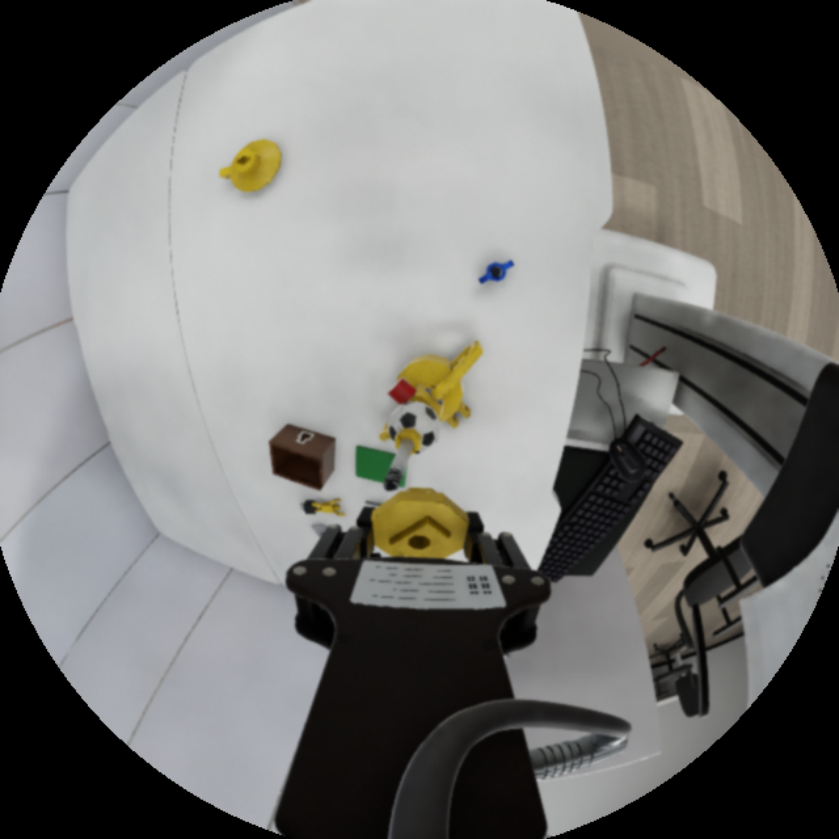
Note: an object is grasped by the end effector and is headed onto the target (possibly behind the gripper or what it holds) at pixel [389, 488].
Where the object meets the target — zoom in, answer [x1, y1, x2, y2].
[370, 440, 510, 580]
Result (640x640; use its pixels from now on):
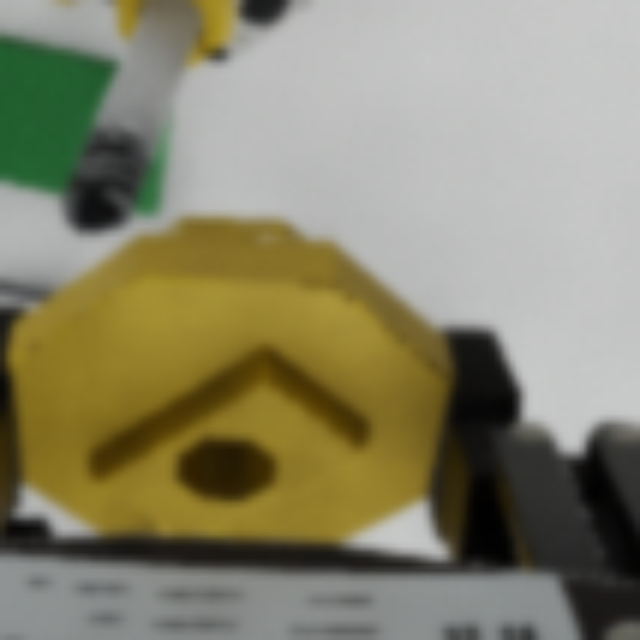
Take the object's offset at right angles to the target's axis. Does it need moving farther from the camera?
Yes.
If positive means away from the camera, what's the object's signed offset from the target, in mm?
-11.8 mm
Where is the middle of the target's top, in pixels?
(91, 220)
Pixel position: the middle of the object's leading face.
(230, 303)
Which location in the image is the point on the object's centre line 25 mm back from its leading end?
(226, 459)
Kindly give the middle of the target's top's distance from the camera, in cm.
19.3 cm
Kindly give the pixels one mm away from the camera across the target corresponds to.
5.2
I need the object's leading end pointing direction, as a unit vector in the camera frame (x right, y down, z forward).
[0.02, -0.46, 0.89]
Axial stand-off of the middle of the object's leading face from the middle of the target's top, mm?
18.8 mm
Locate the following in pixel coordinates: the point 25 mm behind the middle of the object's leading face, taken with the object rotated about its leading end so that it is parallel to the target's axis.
(190, 457)
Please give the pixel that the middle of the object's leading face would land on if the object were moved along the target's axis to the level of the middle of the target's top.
(254, 206)
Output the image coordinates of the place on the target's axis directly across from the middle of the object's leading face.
(55, 313)
